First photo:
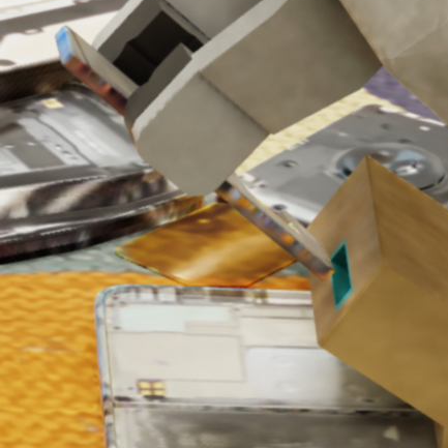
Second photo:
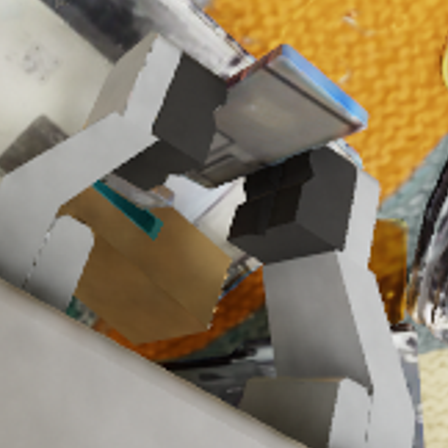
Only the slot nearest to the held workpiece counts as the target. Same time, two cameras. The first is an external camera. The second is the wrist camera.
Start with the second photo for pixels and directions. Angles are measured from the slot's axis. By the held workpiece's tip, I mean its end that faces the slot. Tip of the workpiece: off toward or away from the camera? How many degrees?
Away, 10°
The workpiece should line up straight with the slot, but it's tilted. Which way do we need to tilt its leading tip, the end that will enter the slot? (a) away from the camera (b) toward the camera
b
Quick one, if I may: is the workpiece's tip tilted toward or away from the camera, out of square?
Away
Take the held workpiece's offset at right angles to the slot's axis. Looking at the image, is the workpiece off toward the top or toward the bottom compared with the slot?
It's off toward the top of the image.
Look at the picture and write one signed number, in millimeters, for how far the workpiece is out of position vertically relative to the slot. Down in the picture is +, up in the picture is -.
-3 mm
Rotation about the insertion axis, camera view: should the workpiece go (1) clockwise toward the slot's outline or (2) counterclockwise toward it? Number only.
1
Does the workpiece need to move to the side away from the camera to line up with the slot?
Yes
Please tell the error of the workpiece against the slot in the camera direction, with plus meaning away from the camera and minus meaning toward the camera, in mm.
-4 mm
